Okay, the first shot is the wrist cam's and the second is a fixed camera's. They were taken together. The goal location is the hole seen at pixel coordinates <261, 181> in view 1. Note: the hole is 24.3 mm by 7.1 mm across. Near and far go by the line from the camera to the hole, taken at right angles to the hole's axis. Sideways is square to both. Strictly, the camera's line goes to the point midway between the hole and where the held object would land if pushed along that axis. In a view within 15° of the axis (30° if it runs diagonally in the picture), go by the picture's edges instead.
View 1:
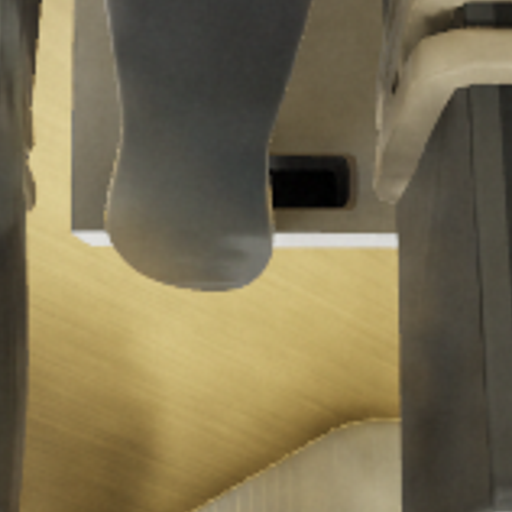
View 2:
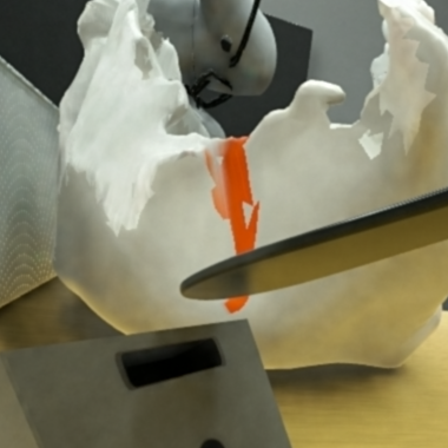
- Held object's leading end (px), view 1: x=188, y=282
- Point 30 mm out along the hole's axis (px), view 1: x=272, y=155
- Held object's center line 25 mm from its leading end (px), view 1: x=191, y=237
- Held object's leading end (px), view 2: x=192, y=295
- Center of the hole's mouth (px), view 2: x=177, y=360
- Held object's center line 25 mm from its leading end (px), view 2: x=269, y=271
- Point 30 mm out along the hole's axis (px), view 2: x=273, y=312
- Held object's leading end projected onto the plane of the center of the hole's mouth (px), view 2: x=191, y=296
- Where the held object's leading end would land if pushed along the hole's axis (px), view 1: x=188, y=282
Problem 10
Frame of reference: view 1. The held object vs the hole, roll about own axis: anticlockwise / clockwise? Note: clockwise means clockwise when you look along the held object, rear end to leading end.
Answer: Clockwise
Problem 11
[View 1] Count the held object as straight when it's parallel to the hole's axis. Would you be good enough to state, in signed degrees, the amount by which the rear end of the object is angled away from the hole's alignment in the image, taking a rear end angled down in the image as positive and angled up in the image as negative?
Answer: -11°
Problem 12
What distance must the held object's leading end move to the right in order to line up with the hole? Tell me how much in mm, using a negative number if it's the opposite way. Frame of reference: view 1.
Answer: 10
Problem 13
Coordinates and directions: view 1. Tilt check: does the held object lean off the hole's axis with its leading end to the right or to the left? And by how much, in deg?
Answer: 1° left
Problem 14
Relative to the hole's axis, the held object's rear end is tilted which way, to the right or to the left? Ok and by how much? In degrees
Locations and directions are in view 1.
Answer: 1° right
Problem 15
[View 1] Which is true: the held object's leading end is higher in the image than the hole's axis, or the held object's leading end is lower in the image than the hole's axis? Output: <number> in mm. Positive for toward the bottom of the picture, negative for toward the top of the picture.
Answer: 14
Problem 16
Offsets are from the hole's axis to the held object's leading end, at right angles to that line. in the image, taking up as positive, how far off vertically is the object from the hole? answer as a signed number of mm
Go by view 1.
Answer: -14 mm
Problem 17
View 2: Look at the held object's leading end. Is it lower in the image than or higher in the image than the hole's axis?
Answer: Higher
